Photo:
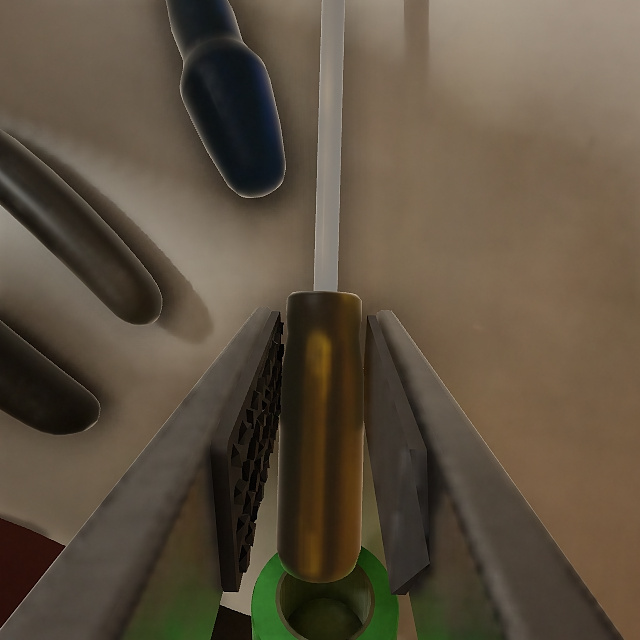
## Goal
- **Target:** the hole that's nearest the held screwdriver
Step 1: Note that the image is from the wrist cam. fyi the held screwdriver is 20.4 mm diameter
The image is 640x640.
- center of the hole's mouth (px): (324, 593)
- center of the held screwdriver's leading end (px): (317, 564)
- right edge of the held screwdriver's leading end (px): (354, 565)
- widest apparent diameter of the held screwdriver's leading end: 72 px
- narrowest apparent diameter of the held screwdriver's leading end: 46 px
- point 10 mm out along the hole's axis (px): (325, 559)
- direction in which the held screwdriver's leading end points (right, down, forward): [-0.02, 1.00, -0.03]
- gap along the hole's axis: 4.1 mm
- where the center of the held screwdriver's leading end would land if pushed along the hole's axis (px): (317, 578)
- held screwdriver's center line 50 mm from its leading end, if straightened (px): (320, 369)

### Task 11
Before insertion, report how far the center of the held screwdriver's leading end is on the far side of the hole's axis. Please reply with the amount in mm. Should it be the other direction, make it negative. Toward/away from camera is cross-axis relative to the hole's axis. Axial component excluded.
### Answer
3.9

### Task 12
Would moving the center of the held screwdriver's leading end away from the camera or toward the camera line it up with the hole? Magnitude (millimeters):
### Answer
toward, 3.9 mm

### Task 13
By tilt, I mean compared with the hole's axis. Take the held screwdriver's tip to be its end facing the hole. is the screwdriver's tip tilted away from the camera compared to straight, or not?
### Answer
no

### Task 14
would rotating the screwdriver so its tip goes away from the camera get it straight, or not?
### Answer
yes

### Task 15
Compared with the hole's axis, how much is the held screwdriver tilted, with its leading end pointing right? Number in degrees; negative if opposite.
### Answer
0
